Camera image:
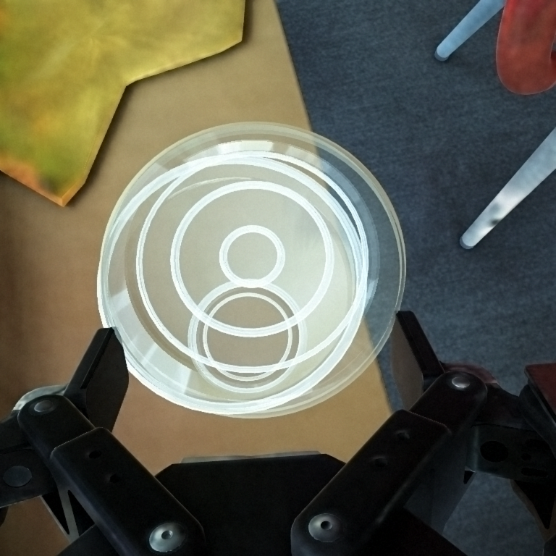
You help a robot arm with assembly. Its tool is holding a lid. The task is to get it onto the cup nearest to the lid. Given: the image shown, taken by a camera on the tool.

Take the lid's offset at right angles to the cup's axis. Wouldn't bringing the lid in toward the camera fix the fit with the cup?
No

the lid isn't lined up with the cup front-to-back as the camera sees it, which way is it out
forward, toward the camera

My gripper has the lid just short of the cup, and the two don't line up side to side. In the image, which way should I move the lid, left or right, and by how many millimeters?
Left, 7.7 mm

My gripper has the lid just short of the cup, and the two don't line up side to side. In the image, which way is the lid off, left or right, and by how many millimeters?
Right, 7.7 mm
